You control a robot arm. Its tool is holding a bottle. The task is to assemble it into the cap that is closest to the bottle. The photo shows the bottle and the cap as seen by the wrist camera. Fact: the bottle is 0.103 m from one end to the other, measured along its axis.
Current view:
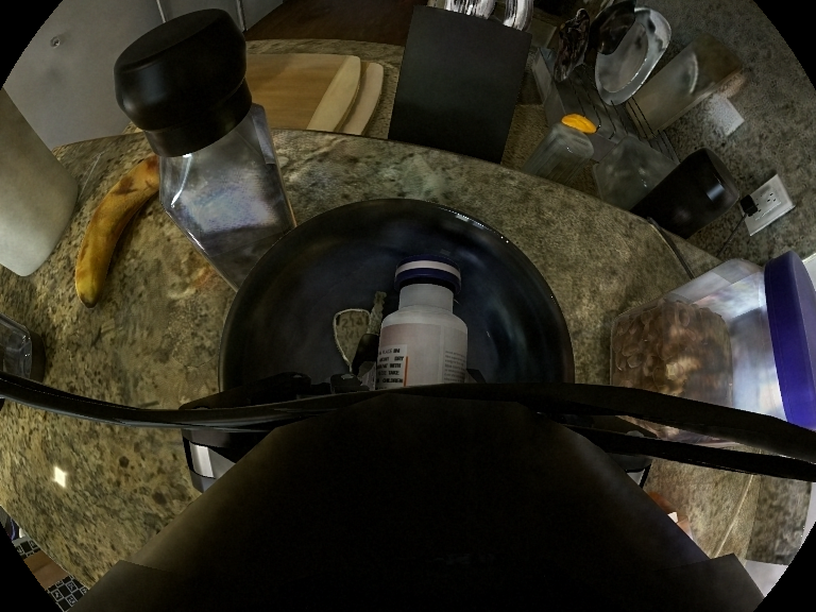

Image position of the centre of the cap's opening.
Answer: [427, 289]
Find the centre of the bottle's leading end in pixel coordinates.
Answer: [426, 294]
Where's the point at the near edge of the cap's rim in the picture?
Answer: [427, 276]
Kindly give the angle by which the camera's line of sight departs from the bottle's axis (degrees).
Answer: 69 deg
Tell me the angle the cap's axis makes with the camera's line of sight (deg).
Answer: 68 deg
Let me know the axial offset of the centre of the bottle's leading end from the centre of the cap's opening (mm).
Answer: 3 mm
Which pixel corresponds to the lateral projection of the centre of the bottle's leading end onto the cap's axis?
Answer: [427, 293]
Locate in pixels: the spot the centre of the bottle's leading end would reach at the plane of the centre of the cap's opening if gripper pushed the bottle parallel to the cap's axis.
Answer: [426, 290]
